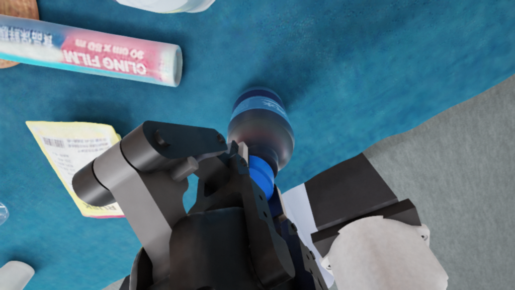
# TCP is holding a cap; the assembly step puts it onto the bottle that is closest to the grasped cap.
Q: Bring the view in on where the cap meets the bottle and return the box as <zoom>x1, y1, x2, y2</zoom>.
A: <zoom>190, 120, 290, 220</zoom>
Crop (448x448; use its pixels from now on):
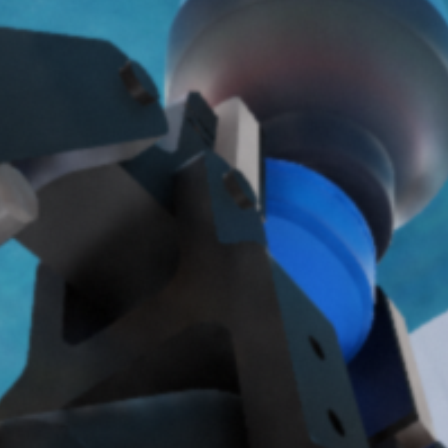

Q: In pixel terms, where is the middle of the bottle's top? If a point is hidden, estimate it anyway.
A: (309,230)

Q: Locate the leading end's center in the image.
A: (270,252)

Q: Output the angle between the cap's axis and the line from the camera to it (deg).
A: 32 deg

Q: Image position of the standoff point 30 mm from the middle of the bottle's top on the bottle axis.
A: (309,358)

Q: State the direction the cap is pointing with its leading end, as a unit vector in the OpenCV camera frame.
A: [0.05, -0.40, 0.91]

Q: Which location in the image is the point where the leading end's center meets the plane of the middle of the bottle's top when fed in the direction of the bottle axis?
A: (271,239)

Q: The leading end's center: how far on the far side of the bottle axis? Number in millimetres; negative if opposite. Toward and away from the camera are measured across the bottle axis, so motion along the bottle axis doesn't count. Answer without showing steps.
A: 1.9

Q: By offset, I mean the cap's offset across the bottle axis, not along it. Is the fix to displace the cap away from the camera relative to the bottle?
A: No

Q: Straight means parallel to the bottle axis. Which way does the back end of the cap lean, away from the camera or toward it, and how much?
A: Toward the camera, 5 degrees.

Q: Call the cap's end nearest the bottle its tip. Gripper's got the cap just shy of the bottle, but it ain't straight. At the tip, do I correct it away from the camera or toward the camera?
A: Toward

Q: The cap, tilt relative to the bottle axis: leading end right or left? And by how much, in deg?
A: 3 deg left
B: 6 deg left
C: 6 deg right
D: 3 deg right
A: D

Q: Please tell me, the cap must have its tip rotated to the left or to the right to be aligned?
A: To the left.
